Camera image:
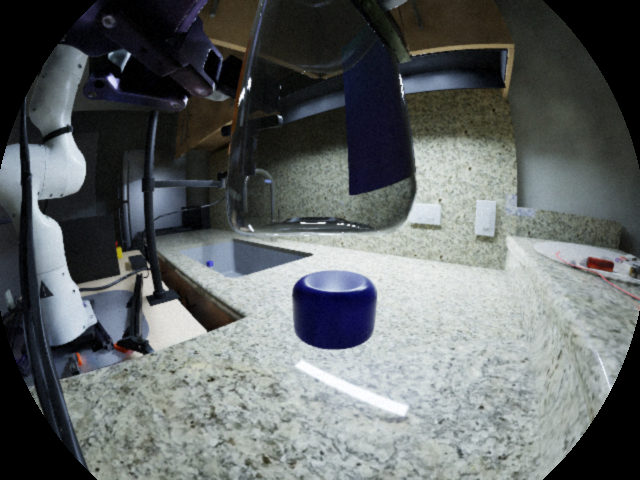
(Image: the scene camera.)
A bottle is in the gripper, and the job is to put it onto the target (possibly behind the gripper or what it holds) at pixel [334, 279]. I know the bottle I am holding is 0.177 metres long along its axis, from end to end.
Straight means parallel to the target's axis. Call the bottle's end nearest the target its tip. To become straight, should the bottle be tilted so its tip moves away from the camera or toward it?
It should be tilted so its tip moves away from the camera.
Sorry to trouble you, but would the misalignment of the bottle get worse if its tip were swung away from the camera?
No
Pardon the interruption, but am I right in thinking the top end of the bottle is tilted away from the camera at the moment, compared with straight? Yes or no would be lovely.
Yes
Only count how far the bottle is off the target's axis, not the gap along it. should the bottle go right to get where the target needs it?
yes
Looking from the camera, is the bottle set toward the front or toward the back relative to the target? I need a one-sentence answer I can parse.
It is set toward the back.
